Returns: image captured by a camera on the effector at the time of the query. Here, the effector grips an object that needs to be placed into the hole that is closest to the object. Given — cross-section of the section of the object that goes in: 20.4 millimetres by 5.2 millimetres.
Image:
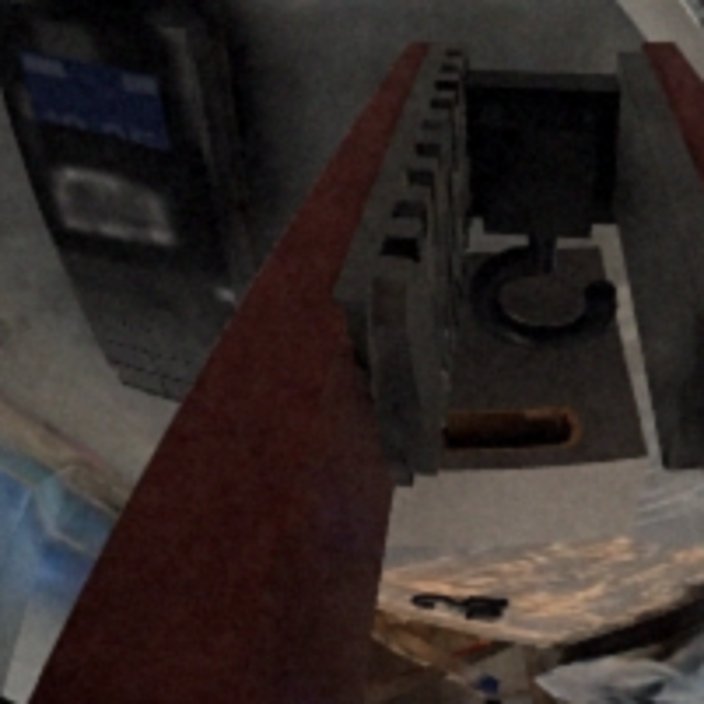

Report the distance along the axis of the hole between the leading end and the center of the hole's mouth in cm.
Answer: 1.65 cm

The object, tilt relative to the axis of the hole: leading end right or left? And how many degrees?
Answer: 0°

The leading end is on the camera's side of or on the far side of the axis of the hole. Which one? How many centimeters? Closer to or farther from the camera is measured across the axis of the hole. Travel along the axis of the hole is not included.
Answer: far side, 0.39 cm

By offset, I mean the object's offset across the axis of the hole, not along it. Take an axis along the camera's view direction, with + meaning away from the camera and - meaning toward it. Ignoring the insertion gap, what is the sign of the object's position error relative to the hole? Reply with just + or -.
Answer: +

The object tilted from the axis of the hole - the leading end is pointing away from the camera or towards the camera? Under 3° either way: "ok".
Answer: ok

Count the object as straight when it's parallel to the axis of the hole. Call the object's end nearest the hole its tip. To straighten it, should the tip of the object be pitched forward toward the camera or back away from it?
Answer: The tip should be pitched back away from the camera.

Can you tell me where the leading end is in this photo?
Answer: (542,349)

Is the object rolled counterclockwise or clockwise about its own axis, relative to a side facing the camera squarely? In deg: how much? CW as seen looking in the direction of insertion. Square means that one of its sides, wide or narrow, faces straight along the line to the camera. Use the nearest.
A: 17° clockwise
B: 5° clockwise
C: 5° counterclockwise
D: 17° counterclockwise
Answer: B

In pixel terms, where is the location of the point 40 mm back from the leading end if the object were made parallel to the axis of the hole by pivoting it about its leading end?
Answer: (542,115)

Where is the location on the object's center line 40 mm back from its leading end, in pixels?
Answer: (540,110)

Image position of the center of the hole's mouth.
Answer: (502,430)

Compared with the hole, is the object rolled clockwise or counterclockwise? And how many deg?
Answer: clockwise, 9°

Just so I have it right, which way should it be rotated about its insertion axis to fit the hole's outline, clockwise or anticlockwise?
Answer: Anticlockwise

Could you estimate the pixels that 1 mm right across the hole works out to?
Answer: 6.4

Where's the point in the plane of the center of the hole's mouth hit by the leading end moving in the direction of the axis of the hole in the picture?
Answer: (543,409)

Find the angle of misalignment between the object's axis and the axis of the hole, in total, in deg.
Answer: 2°
